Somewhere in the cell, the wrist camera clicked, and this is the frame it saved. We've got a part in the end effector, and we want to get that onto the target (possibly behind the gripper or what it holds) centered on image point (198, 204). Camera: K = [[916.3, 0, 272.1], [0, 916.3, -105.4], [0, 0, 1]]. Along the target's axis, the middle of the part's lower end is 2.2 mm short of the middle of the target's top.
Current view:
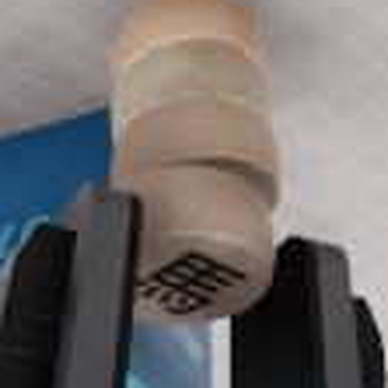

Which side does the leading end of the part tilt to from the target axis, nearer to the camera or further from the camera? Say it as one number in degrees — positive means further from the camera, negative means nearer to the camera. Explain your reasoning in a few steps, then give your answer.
If it were straight, the part would be seen about 60° from end-on
It's seen about 58° from end-on
Its rear end leans 60 - 58 = 2° nearer to the camera, so its leading end points further from the camera
So: 2
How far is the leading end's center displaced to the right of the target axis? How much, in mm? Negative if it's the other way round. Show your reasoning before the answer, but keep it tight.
Leading end at [184, 213], target at [198, 204]
Gap along the axis ≈ 2.2 mm
Pushed straight on, it lands at [183, 199]
Its miss has a component of 15.1 px to the left
Scale that way ≈ 6.93 px/mm
Offset = 15.1 / 6.93 = 2.2 mm
So: -2.2
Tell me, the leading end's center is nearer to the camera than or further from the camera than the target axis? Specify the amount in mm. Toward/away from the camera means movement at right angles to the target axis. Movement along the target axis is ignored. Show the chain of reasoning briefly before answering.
Leading end at [184, 213], target at [198, 204]
Gap along the axis ≈ 2.2 mm
Pushed straight on, it lands at [183, 199]
Its miss has a component of 6.1 px nearer to the camera
Scale that way ≈ 3.73 px/mm
Offset = 6.1 / 3.73 = 1.6 mm
So: nearer, 1.6 mm
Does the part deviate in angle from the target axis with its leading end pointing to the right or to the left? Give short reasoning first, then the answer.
Leading end at [184, 213]
10 mm back along its center line: [182, 280]
If it were straight, that would be at [187, 281]
The difference has a component of 4.5 px to the left
At about 7.5 px/mm, that's 4.5 / 7.5 = 0.6 mm
Its rear end leans asin(0.6 / 10) = 3° that way, so its leading end points to the right
So: right
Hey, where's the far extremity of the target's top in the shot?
[200, 247]
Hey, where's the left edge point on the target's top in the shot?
[113, 212]
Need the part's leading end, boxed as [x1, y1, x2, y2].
[97, 162, 269, 258]
